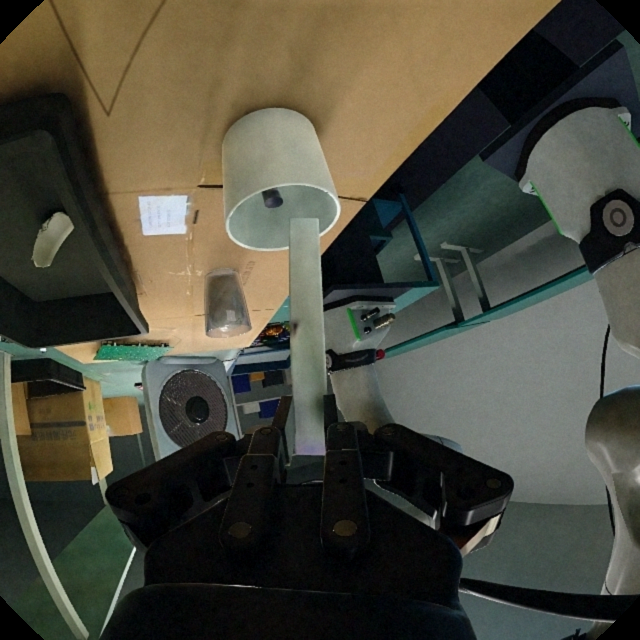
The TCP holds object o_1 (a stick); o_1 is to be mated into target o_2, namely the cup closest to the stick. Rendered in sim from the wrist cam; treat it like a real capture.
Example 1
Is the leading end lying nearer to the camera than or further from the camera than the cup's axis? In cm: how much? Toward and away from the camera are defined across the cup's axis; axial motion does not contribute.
0.65 cm nearer
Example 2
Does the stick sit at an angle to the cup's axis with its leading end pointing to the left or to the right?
right
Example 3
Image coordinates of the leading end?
(303, 219)
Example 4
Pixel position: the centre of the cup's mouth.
(283, 222)
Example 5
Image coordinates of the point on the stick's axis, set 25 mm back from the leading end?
(304, 251)
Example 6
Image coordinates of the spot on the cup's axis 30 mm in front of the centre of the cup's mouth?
(291, 259)
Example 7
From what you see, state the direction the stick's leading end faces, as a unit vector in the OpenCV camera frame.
[-0.04, -0.97, 0.24]
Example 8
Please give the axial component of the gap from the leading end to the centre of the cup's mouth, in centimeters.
0.51
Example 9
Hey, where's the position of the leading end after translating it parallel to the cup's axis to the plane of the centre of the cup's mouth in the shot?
(302, 213)
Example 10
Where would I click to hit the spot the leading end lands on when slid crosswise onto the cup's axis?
(285, 228)
